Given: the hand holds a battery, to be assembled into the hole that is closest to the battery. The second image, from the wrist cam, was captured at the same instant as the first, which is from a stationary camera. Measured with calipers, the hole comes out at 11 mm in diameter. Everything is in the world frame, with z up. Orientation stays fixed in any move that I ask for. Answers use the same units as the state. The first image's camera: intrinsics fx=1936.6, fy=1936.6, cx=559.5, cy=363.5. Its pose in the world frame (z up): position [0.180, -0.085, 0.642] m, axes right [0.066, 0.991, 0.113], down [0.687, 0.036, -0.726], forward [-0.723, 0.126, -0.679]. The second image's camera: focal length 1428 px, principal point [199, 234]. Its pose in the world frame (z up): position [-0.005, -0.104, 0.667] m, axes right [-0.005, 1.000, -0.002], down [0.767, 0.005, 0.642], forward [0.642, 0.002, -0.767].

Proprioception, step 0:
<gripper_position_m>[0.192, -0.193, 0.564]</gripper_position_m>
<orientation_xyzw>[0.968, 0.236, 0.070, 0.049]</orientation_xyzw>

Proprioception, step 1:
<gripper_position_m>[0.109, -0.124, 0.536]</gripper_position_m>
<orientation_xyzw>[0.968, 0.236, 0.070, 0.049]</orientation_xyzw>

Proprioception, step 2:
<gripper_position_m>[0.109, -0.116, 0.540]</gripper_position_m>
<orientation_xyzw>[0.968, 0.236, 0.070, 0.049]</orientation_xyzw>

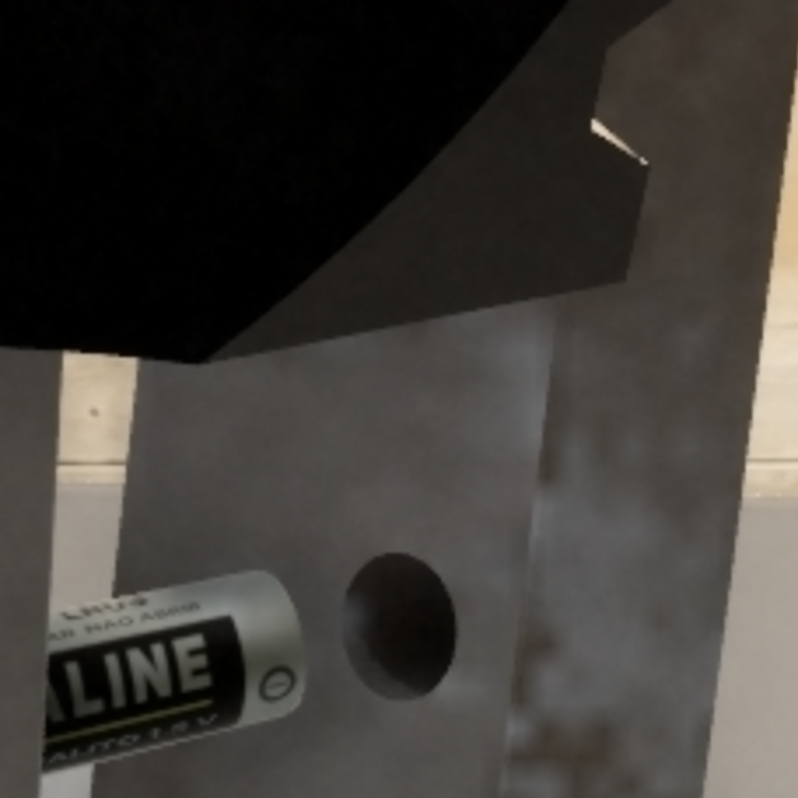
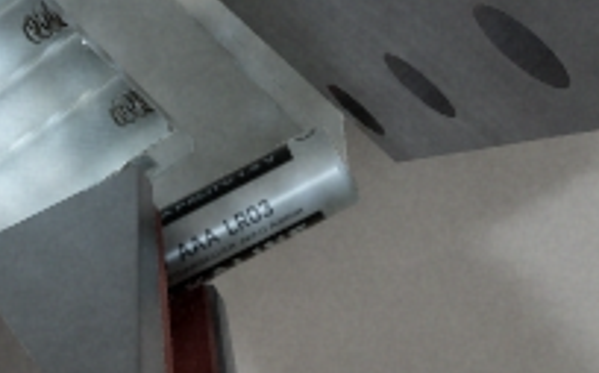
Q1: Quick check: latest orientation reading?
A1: [0.968, 0.236, 0.070, 0.049]
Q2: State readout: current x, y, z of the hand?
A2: [0.109, -0.116, 0.540]
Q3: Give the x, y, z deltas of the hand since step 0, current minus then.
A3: [-0.083, 0.077, -0.024]
